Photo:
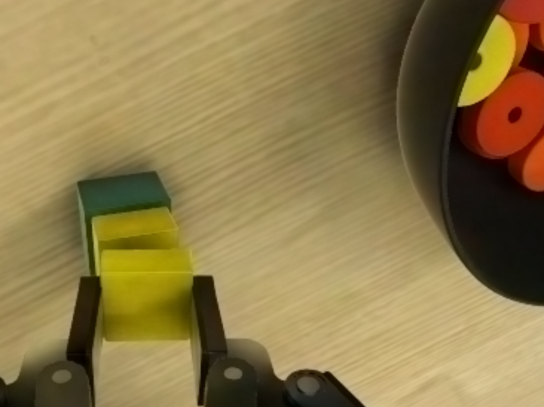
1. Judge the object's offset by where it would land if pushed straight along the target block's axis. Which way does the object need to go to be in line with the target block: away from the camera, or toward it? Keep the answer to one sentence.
It needs to go away from the camera.
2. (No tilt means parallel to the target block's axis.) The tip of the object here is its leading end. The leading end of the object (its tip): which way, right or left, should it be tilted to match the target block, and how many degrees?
Left, 15°
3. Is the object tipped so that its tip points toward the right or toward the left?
Its tip points toward the right.
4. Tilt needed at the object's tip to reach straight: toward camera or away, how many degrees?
Away, 7°
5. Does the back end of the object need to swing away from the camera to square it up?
No
